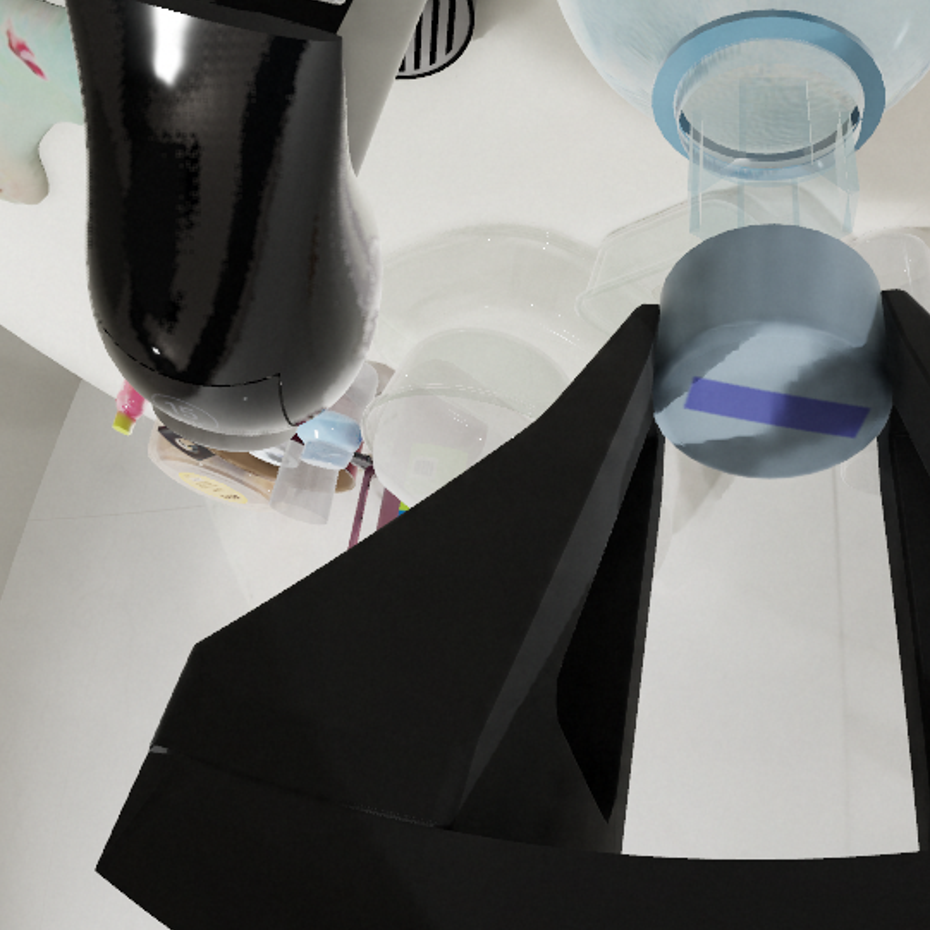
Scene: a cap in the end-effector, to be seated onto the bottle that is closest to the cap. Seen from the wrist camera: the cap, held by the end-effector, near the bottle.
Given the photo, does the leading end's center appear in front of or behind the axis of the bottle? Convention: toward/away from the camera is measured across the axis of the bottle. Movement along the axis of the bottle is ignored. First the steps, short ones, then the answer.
Leading end at (771, 312), bottle at (772, 212)
Gap along the axis ≈ 9.0 mm
Pushed straight on, it lands at (769, 255)
Its miss has a component of 42.8 px away from the viewer
Scale that way ≈ 4.47 px/mm
Offset = 42.8 / 4.47 = 9.6 mm
=> behind

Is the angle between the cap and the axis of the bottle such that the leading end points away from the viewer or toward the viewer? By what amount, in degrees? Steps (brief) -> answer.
If it were straight, the cap would be seen about 59° from end-on
It's seen about 42° from end-on
Its back end leans 59 - 42 = 17° toward the viewer, so its leading end points away from the viewer
=> away, 17 degrees

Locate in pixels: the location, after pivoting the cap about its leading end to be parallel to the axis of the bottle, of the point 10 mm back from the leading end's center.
(772, 381)

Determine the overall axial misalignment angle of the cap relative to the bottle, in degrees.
17 degrees
